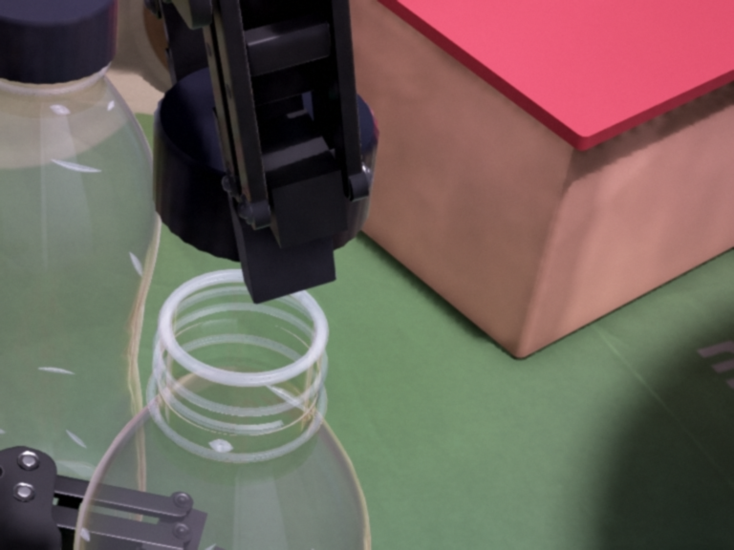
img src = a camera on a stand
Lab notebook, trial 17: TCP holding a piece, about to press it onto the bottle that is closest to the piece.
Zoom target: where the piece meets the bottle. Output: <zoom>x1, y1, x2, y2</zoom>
<zoom>40, 80, 380, 420</zoom>
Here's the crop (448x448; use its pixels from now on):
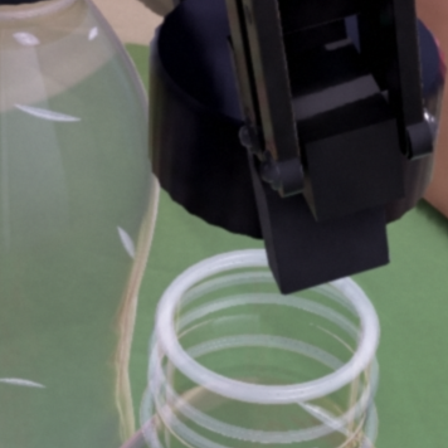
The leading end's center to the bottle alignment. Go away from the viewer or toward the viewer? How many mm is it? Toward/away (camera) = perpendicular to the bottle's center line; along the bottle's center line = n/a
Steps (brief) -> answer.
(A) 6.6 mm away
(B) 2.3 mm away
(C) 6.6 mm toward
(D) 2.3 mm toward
Leading end at [292, 153], bottle at [268, 317]
Gap along the axis ≈ 28.9 mm
Pushed straight on, it lands at [277, 308]
Its miss has a component of 10.3 px away from the viewer
Scale that way ≈ 4.39 px/mm
Offset = 10.3 / 4.39 = 2.3 mm
Answer: D
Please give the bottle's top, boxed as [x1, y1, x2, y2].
[156, 246, 380, 395]
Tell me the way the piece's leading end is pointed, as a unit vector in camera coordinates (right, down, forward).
[-0.10, 0.77, 0.63]
